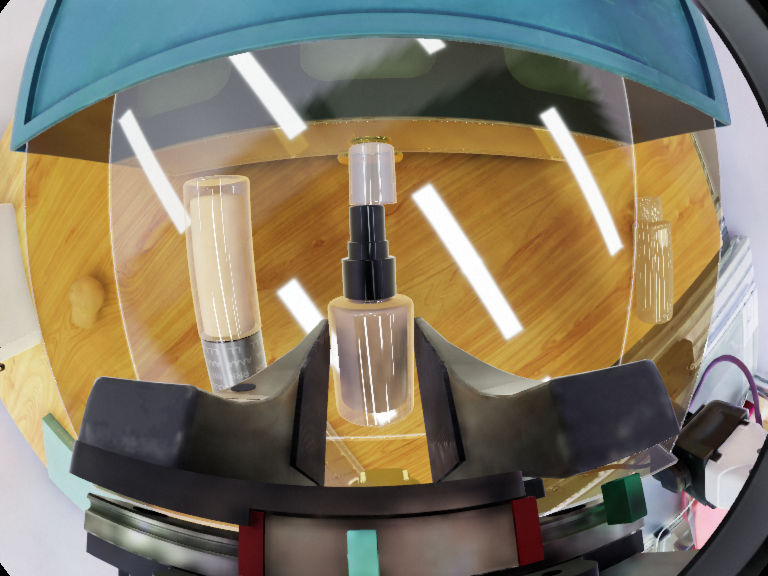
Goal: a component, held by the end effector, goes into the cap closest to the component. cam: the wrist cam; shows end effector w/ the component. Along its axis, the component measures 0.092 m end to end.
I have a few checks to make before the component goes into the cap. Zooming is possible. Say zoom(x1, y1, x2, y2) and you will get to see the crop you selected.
zoom(280, 170, 440, 330)
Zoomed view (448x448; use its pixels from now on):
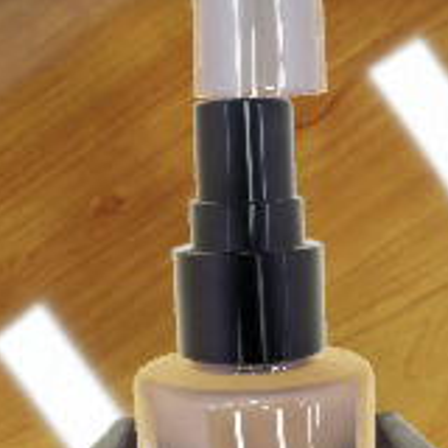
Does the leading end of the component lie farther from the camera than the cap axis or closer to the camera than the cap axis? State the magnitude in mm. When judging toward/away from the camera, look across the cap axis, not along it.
Unclear from this view: somewhere between 18.0 mm closer and 11.0 mm farther. I'd look again from closer, or from another side.
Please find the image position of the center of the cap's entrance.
(260, 93)
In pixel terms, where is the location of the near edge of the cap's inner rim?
(261, 90)
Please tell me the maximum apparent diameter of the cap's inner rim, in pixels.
119
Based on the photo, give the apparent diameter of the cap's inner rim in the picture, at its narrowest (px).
7
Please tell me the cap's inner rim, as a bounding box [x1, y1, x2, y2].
[201, 89, 320, 97]
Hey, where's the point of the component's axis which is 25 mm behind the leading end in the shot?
(248, 267)
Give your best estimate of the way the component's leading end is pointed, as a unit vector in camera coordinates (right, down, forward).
[-0.03, -0.98, -0.18]
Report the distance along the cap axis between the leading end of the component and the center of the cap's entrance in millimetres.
0.9 mm
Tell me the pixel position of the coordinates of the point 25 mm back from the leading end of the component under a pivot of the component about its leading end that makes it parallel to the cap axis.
(248, 267)
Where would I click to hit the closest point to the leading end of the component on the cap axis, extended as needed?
(260, 99)
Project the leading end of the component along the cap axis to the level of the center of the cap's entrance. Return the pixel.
(242, 94)
